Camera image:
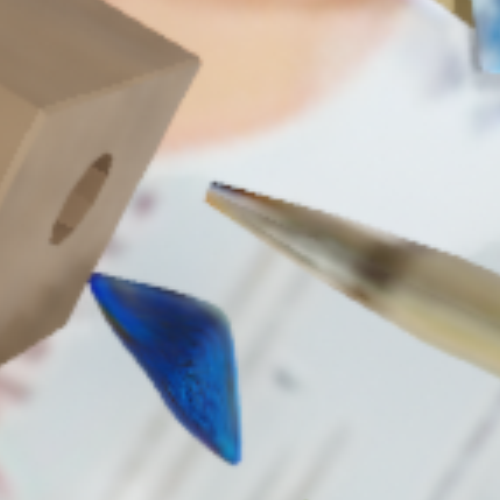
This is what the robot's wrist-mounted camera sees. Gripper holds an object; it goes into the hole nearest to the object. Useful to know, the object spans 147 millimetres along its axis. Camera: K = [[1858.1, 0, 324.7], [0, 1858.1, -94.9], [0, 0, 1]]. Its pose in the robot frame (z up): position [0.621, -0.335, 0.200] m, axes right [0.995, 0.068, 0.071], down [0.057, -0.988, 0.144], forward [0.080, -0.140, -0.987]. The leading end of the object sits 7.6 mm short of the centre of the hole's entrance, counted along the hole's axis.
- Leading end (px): (207, 190)
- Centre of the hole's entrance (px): (81, 198)
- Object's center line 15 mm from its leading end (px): (361, 262)
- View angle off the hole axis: 76°
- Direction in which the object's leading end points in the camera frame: [-0.90, -0.43, -0.02]
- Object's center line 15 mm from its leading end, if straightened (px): (353, 279)
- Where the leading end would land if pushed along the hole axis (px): (135, 146)
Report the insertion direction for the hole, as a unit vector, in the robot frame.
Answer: [-0.86, 0.39, -0.33]
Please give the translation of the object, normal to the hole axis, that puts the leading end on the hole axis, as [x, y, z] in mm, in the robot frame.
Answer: [-4.2, -2.6, 7.9]
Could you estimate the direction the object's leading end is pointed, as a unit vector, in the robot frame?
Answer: [-0.93, 0.36, -0.10]
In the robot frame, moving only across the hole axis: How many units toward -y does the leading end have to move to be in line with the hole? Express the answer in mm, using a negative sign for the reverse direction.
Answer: 2.6
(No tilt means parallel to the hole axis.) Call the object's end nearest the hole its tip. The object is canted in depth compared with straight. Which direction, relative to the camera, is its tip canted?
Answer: Toward the camera
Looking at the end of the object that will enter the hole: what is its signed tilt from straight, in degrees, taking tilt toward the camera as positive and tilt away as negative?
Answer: 12°
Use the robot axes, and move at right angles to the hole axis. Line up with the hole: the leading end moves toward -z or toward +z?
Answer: +z
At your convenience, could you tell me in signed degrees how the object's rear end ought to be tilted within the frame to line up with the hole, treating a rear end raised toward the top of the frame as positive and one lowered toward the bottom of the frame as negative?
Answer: -6°
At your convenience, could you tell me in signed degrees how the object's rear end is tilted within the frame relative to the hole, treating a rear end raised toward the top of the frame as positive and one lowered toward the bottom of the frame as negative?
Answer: +6°
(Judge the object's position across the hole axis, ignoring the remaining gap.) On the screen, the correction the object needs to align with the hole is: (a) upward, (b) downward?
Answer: (b) downward
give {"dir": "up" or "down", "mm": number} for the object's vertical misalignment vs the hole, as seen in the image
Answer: {"dir": "up", "mm": 6.2}
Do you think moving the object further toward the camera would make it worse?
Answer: No
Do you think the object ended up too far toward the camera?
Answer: No
